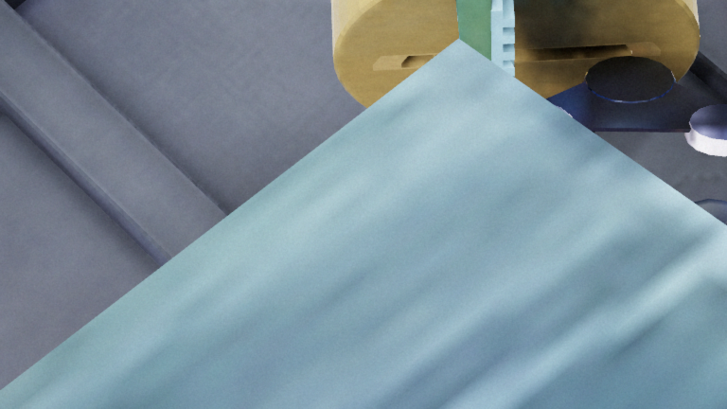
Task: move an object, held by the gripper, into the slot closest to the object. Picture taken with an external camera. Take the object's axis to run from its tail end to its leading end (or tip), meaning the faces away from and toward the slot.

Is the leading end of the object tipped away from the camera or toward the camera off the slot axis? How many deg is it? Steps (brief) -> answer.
If it were straight, the object would be seen about 61° from end-on
It's seen about 32° from end-on
Its tail end leans 61 - 32 = 29° toward the camera, so its leading end points away from the camera
Answer: away, 29°
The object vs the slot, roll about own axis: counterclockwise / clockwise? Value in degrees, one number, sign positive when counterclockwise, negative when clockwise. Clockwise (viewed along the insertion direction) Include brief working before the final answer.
Across its leading end, its midline runs from (606, 59) to (653, 59)
Matched to the slot, that would run from (606, 59) to (653, 59)
So it's rolled about 0°
Answer: 0
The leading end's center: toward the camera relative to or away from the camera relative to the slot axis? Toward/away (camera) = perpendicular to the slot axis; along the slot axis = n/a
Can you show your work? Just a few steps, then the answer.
Leading end at (629, 59), slot at (516, 56)
Gap along the axis ≈ 3.2 mm
Pushed straight in, it lands at (628, 44)
Its miss has a component of 2.0 px toward the camera
Scale that way ≈ 2.56 px/mm
Offset = 2.0 / 2.56 = 0.8 mm
Answer: toward
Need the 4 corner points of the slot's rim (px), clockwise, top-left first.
(401, 56), (632, 43), (631, 55), (401, 67)
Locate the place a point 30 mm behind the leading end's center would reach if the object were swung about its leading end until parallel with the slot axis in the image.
(642, 200)
